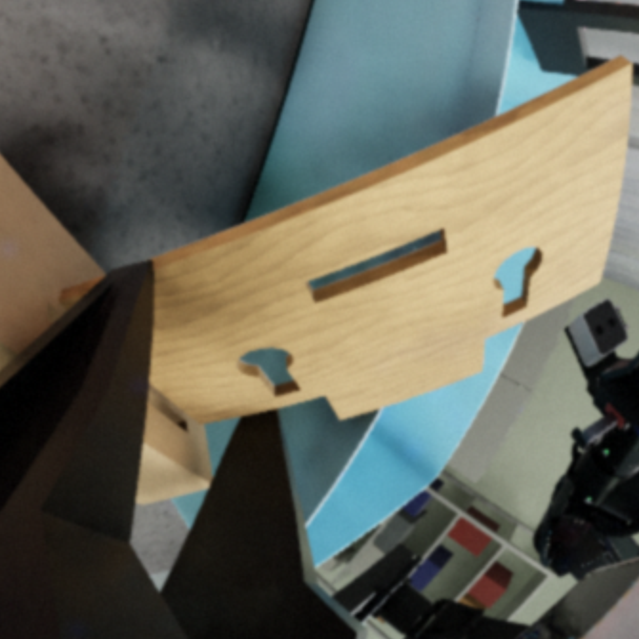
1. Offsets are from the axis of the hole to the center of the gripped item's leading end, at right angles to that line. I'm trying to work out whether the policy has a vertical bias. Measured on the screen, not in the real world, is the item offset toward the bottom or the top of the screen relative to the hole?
Top

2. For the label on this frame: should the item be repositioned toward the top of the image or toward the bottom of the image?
Bottom

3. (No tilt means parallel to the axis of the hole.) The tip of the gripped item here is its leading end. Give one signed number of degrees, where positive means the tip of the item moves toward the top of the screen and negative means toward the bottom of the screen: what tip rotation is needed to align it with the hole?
-7

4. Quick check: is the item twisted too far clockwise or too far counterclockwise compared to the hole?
clockwise

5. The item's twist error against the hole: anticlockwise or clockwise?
The twist error is clockwise.

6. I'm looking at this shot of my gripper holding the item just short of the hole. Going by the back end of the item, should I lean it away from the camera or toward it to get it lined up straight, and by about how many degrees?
Away from the camera, 7°

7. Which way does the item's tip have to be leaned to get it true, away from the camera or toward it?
Toward
